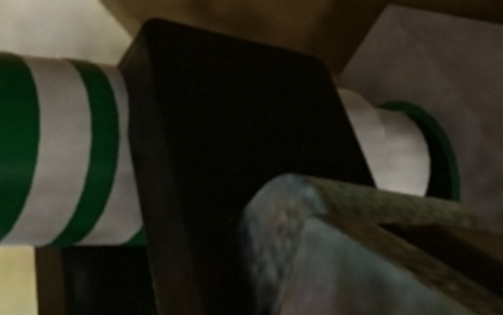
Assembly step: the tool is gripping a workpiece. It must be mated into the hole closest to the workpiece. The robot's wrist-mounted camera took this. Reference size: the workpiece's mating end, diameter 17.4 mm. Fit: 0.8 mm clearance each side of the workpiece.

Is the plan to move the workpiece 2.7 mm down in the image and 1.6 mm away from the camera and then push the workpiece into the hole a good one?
Yes. It's already straight, so go ahead.
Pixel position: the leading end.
(390, 165)
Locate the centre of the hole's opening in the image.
(394, 189)
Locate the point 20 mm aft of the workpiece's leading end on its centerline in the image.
(264, 159)
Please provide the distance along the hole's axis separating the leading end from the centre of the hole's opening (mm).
2.4 mm
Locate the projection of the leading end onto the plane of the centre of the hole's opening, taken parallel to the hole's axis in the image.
(404, 166)
